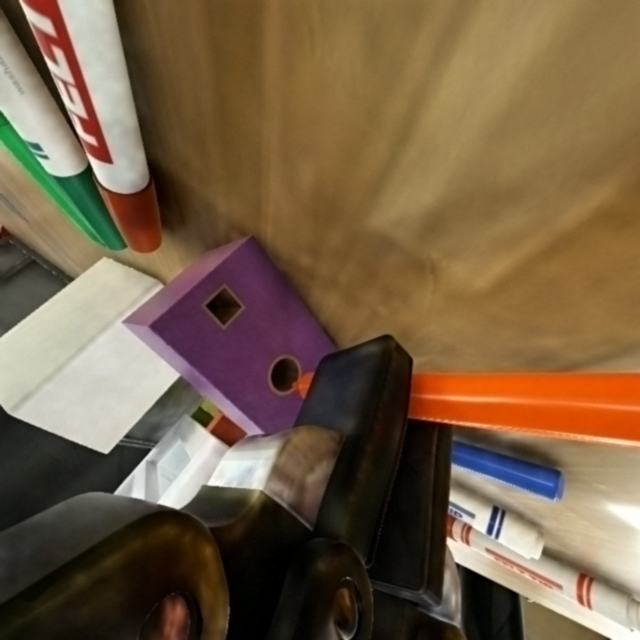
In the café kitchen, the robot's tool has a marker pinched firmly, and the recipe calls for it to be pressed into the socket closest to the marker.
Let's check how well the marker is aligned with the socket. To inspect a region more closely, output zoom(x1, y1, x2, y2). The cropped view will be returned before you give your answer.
zoom(230, 330, 330, 430)
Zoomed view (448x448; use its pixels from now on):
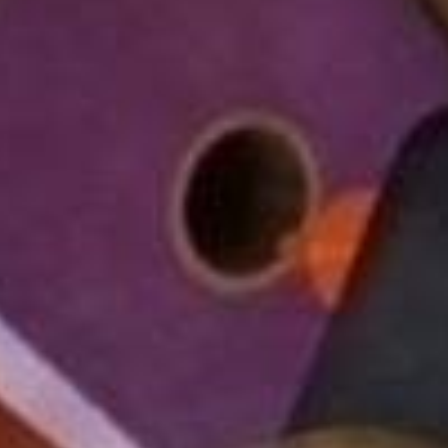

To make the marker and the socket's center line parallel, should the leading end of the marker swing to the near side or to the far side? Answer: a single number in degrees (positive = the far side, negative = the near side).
-6.7

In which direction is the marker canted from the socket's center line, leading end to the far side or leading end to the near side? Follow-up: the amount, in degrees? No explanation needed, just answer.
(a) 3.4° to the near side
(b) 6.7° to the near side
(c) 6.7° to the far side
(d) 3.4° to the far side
c

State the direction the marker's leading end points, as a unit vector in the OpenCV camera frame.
[-0.60, 0.13, 0.79]

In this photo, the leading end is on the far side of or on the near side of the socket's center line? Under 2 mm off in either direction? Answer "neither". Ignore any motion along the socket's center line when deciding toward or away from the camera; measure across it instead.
far side

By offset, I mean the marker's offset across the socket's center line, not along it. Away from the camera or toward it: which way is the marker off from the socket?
away

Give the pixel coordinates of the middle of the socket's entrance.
[248, 201]

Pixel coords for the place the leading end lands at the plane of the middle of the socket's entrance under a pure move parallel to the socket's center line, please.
[268, 241]

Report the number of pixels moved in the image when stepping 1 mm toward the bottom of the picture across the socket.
13.7

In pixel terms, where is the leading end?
[286, 247]
